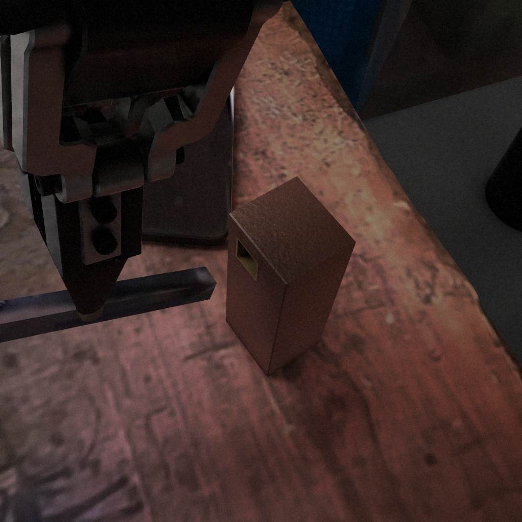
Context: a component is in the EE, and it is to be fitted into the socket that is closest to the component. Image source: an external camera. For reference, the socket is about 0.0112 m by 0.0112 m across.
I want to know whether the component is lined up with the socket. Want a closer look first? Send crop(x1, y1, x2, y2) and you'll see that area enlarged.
crop(110, 210, 290, 390)
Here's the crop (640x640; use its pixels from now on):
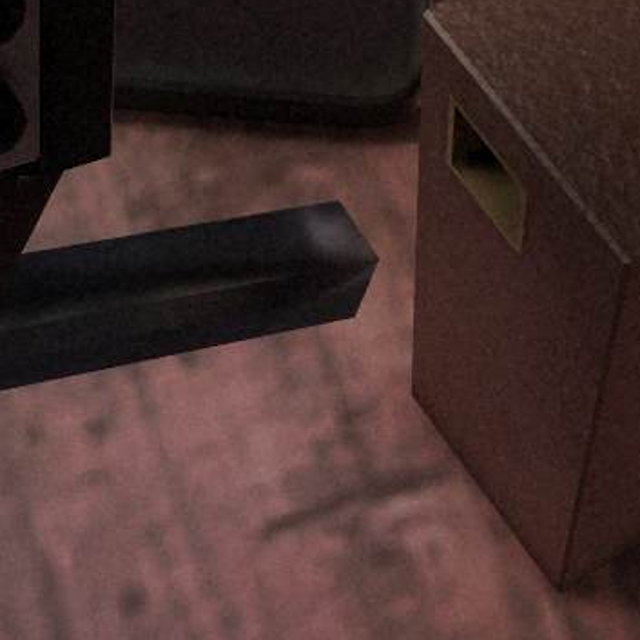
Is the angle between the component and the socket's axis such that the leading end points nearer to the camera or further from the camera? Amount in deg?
further, 19 degrees
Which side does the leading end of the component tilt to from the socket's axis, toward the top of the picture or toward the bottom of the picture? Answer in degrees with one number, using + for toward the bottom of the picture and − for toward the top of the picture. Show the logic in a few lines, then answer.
Leading end at (347,258)
30 mm back along its center line: (57,313)
If it were straight, that would be at (68,420)
The difference has a component of 96.1 px toward the top of the picture
At about 11.26 px/mm, that's 96.1 / 11.26 = 8.5 mm
Its tail end leans asin(8.5 / 30) = 16° that way, so its leading end points toward the bottom of the picture
=> 16
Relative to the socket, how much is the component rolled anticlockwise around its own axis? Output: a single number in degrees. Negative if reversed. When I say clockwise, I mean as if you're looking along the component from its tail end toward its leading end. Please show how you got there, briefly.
Across its leading end, its midline runs from (327,229) to (367,288)
Matched to the socket, that would run from (329,226) to (365,291)
So it's rolled about 7° anticlockwise
=> 7
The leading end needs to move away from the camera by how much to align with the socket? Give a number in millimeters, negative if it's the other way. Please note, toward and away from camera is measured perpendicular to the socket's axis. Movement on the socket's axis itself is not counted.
0.2
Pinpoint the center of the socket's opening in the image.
(485,176)
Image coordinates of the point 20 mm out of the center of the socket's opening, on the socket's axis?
(312,276)
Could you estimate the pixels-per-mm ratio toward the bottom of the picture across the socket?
10.2
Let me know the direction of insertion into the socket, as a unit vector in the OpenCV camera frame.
[0.81, -0.48, 0.33]
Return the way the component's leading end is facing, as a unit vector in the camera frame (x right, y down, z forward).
[0.79, -0.14, 0.60]
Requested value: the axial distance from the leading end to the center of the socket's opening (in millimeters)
16.2 mm
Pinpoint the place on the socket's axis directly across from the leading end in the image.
(345,257)
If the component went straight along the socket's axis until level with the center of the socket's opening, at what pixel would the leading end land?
(486,177)
